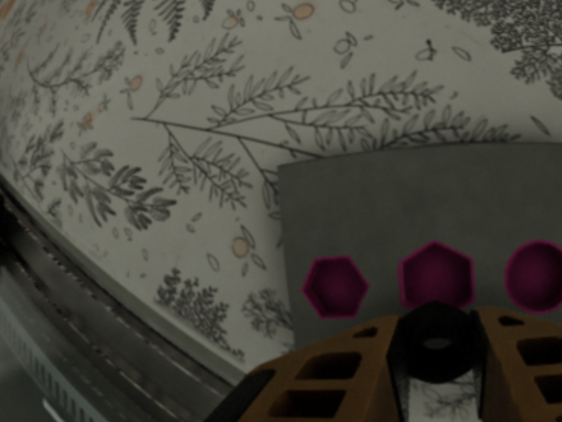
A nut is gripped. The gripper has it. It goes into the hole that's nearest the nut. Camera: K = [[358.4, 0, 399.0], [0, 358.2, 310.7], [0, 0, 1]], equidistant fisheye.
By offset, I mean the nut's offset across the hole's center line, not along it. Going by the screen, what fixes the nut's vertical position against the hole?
Bring it higher
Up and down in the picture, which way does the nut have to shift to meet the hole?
Up
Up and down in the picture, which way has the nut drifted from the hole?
Down
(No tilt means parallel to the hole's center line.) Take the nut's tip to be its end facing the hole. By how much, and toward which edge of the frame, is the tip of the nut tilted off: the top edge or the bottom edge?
21° toward the top edge
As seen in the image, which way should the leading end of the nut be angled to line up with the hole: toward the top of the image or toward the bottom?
bottom
